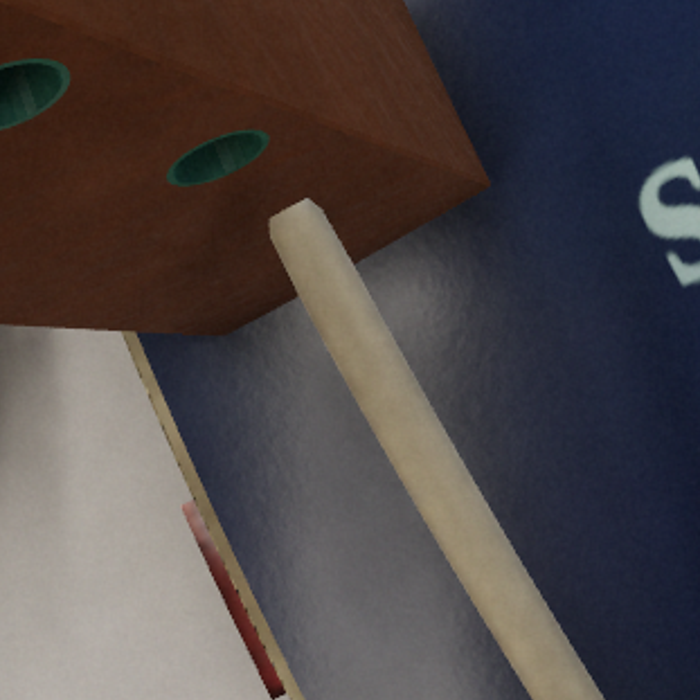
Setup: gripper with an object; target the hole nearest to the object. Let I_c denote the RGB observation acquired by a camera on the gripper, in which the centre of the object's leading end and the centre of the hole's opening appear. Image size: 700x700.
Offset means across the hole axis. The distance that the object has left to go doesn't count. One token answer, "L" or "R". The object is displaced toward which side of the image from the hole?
R
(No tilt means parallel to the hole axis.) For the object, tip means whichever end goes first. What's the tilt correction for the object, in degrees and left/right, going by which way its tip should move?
4° right
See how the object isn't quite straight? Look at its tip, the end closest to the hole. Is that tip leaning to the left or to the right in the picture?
Left
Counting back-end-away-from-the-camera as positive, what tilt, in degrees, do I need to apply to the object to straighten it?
-17 degrees
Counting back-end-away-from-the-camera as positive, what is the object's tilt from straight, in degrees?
17 degrees
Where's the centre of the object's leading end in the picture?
(288, 208)
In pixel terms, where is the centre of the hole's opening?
(218, 158)
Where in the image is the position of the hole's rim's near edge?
(210, 142)
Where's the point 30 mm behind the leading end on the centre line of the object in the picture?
(482, 557)
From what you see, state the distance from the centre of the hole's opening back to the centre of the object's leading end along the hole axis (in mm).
6 mm
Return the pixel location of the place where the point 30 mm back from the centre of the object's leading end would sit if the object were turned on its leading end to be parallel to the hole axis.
(464, 584)
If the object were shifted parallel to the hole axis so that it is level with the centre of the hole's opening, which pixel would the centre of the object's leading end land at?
(258, 138)
